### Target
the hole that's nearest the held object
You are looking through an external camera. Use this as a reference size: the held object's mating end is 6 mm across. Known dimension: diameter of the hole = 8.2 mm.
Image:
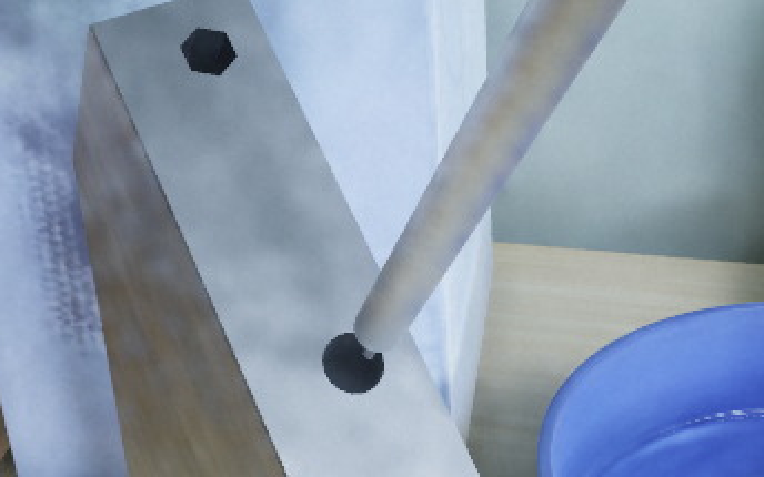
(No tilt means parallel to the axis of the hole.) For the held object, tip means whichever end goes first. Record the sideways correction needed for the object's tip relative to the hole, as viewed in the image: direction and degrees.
Left, 3°
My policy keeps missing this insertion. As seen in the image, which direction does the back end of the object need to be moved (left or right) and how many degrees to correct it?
Right, 3 degrees
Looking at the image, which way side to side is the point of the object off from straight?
Right
